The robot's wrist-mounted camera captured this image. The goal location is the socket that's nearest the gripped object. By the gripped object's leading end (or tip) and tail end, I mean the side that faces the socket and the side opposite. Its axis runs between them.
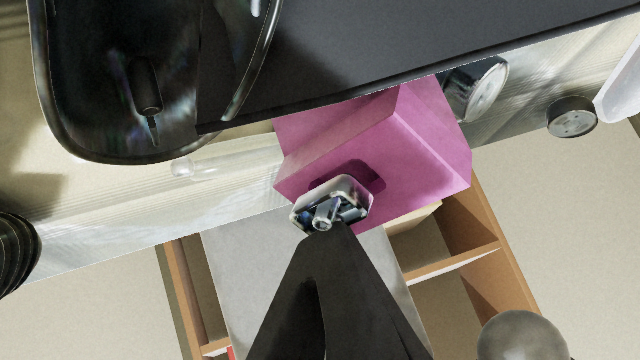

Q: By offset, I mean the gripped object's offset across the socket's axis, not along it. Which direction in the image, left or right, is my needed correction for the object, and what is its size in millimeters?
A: Right, 2.2 mm

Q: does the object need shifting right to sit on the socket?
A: yes
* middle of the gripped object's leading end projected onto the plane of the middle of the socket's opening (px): (339, 178)
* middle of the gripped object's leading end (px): (334, 196)
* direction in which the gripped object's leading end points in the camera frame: [0.22, -0.73, 0.65]

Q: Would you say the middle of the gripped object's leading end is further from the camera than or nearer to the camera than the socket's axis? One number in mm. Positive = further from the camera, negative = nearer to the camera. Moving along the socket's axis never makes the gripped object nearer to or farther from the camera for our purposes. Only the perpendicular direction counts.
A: -2.5

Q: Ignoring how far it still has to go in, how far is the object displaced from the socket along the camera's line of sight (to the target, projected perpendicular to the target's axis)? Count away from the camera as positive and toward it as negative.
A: -2.5 mm

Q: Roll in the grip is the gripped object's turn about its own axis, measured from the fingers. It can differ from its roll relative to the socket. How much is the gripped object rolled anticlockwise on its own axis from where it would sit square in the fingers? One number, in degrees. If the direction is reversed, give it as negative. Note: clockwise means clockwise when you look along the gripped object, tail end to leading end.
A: 0
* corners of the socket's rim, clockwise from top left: (303, 186), (357, 155), (392, 187), (337, 213)

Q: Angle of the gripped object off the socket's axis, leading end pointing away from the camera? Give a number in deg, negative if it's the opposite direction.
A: 0
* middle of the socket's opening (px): (346, 186)

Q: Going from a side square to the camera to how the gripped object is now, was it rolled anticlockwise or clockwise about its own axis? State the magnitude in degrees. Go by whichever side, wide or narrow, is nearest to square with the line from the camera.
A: clockwise, 35°
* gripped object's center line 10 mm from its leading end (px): (325, 229)
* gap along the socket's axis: 6.3 mm
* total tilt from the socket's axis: 1°
